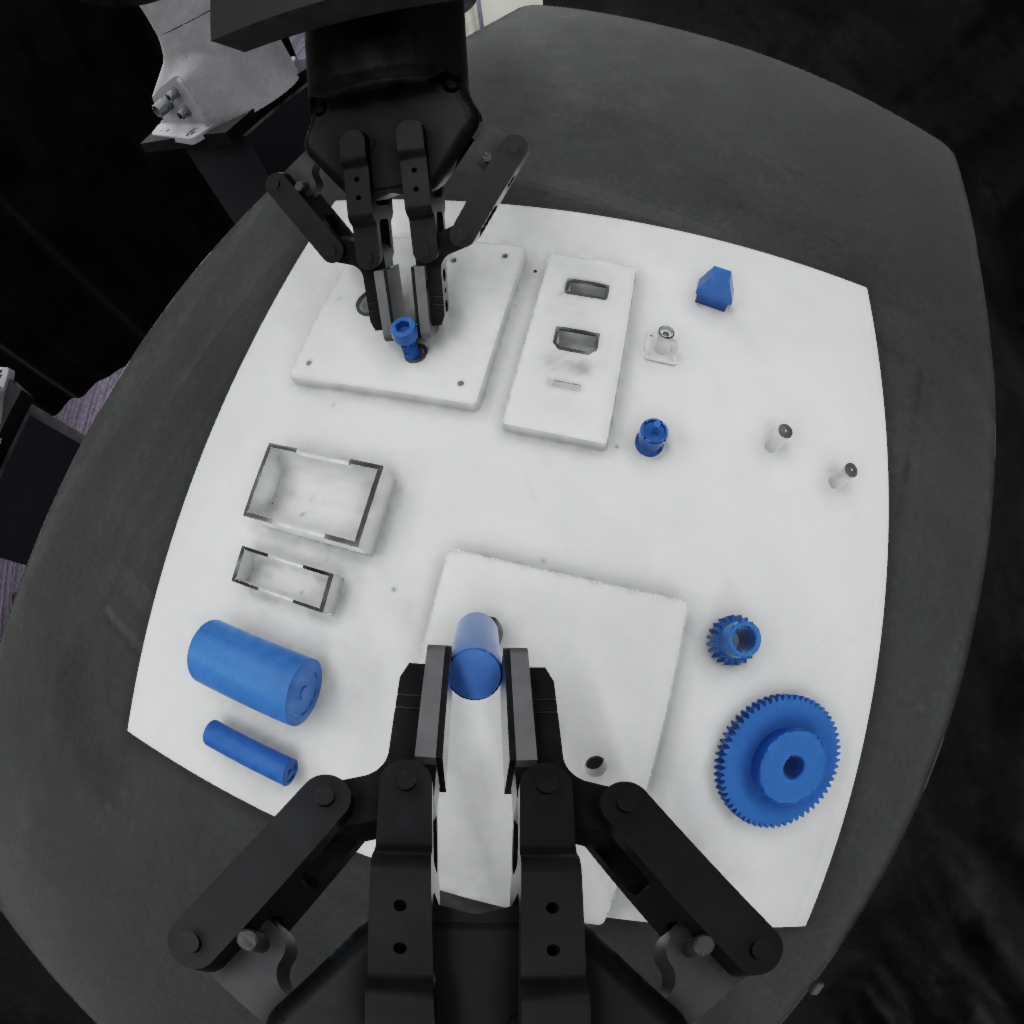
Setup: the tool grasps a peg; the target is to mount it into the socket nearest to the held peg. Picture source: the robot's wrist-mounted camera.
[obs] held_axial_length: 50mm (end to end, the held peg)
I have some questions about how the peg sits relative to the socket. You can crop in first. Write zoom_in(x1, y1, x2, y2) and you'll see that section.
zoom_in(390, 560, 550, 720)
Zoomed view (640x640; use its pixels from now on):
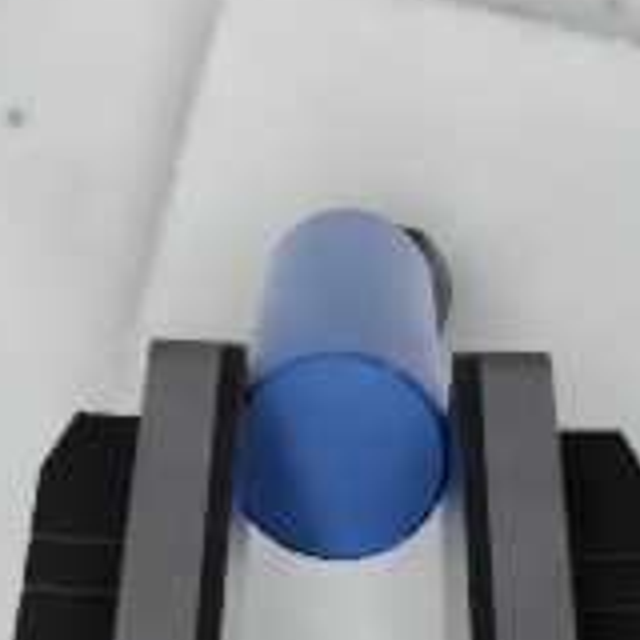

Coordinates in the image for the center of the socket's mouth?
[370, 294]

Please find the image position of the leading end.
[347, 289]

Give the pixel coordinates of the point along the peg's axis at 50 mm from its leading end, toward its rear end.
[341, 459]

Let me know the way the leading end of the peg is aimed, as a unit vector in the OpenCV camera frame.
[-0.06, -0.01, 1.00]

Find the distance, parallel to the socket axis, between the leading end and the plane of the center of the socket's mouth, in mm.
Unclear from nearly end-on: probably 4 to 26 mm. A side view would settle it.

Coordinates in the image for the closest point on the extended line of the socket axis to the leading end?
[345, 287]

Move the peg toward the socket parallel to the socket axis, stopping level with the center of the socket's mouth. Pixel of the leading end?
[372, 296]

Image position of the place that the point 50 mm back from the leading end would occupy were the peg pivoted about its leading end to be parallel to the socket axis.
[245, 260]

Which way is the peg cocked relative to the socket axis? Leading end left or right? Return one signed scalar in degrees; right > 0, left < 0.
-8

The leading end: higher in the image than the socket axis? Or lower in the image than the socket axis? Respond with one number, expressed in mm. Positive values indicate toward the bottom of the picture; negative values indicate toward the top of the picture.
0.2

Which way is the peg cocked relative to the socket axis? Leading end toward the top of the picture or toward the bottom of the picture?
up
